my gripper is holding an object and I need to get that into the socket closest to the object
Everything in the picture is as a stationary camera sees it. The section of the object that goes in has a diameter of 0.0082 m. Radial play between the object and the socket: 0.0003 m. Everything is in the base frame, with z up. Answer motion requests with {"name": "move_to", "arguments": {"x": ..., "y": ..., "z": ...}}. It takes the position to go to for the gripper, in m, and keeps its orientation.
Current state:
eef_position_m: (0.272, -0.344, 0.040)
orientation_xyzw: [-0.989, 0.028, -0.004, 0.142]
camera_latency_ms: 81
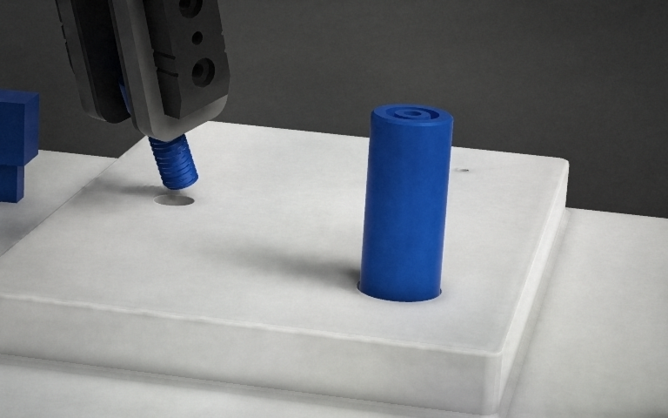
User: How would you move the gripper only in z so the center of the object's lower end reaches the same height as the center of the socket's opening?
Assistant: {"name": "move_to", "arguments": {"x": 0.272, "y": -0.344, "z": 0.036}}
